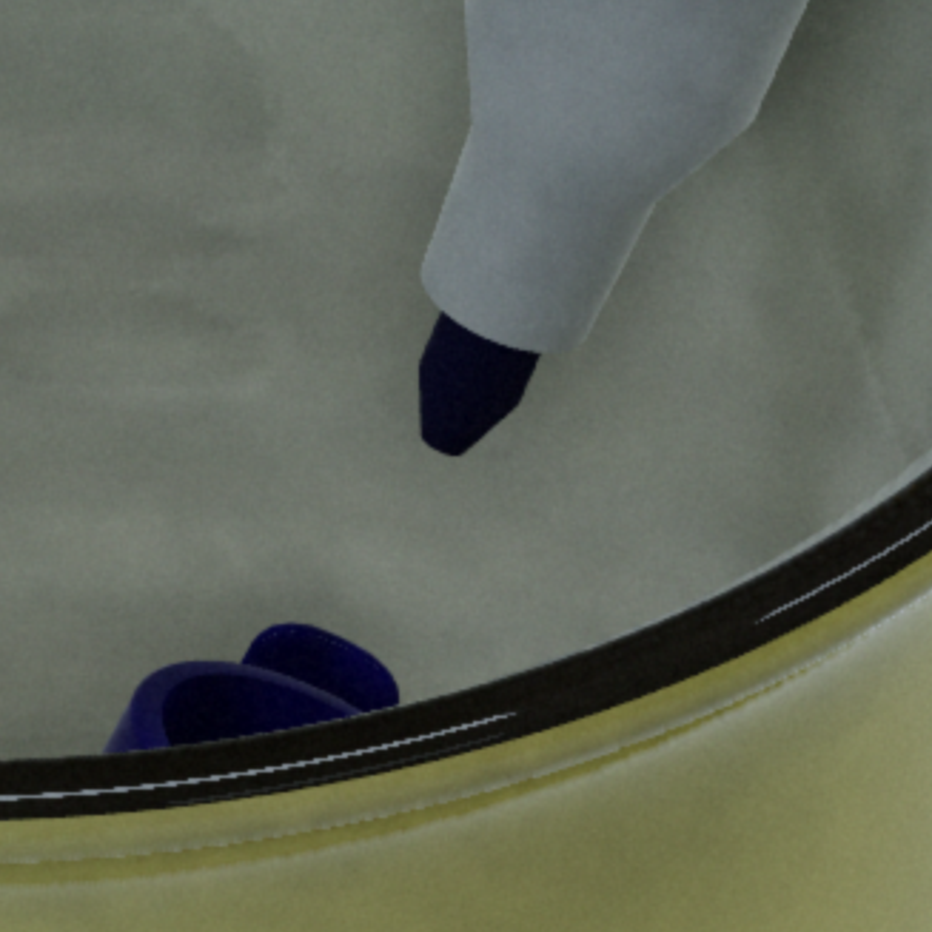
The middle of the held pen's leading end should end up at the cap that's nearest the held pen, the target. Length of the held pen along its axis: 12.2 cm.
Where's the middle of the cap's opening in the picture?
(307, 774)

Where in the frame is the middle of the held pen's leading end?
(439, 451)

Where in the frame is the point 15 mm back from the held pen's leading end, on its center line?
(570, 147)

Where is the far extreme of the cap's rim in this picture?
(342, 712)

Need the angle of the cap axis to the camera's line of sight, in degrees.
64 deg

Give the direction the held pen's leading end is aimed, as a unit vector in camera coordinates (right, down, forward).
[-0.32, 0.80, 0.50]

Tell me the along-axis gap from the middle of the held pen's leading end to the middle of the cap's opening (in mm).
13.1 mm

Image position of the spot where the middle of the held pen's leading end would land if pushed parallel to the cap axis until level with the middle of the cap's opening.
(297, 705)

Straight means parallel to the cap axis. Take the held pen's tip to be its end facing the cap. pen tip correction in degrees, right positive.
-5

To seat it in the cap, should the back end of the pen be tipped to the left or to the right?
right

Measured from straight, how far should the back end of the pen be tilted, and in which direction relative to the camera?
4°, away from the camera

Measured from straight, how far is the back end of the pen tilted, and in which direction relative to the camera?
4°, toward the camera

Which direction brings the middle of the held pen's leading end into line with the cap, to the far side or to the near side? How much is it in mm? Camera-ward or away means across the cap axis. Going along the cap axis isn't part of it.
Near side, 5.1 mm
